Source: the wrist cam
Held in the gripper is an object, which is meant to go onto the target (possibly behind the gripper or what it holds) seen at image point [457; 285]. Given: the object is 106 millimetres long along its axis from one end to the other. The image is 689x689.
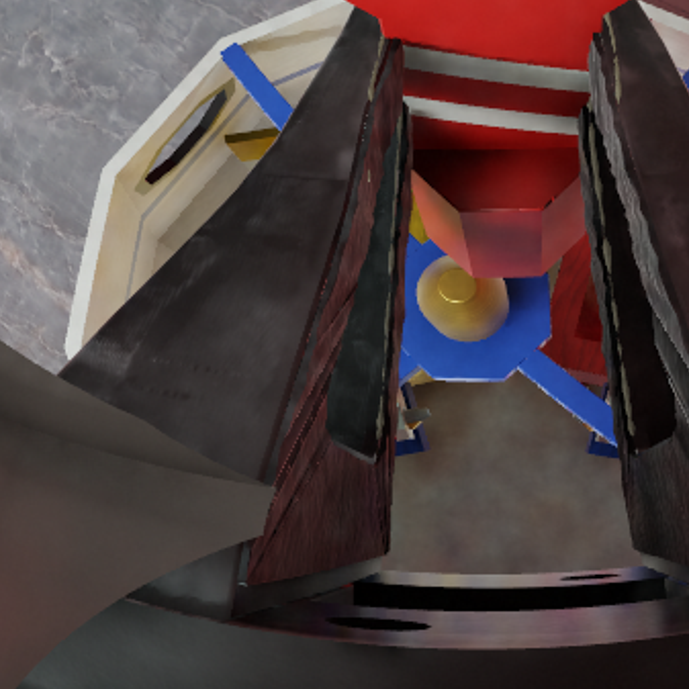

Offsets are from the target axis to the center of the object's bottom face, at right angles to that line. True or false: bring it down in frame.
True

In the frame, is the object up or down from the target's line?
It's up from the line in the frame.

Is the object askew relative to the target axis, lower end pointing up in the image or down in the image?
Down
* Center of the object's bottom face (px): [505, 209]
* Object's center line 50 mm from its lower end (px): [495, 61]
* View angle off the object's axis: 21.7°

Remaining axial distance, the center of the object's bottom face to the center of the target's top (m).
Unclear when looking along the axis: about 0.0050 to 0.0220 m. A look from the side would help.
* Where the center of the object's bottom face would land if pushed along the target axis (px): [508, 230]
